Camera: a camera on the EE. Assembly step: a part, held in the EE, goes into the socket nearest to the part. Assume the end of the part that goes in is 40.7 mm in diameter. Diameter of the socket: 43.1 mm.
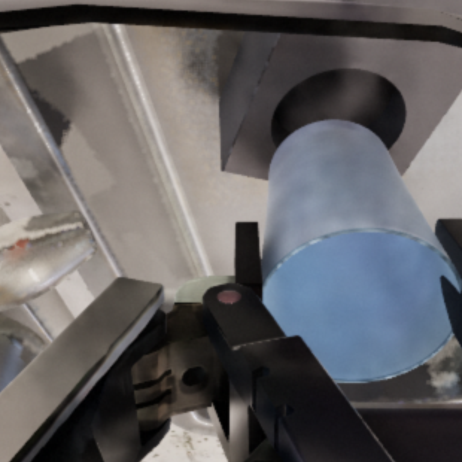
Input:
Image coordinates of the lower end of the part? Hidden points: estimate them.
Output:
(329, 172)

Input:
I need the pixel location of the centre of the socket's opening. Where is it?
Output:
(337, 124)

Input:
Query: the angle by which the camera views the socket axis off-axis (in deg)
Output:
41°

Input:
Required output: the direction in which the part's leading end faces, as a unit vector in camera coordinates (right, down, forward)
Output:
[0.04, -0.55, 0.83]

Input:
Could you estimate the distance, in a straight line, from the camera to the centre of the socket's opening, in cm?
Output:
21.3 cm

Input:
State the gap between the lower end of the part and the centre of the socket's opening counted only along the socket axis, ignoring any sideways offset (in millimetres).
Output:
11 mm

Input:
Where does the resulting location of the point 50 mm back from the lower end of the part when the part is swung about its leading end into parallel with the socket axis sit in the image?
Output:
(354, 300)

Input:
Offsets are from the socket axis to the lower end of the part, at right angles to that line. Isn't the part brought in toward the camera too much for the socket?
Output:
No

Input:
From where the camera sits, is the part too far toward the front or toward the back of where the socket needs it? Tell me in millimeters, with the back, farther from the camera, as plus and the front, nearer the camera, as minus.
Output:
+9 mm

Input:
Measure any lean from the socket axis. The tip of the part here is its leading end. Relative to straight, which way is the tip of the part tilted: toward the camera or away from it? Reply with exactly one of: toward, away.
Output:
away

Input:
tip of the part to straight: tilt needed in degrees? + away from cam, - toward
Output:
-14°

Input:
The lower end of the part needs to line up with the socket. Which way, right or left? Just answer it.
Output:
right

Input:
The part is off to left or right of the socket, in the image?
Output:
Left
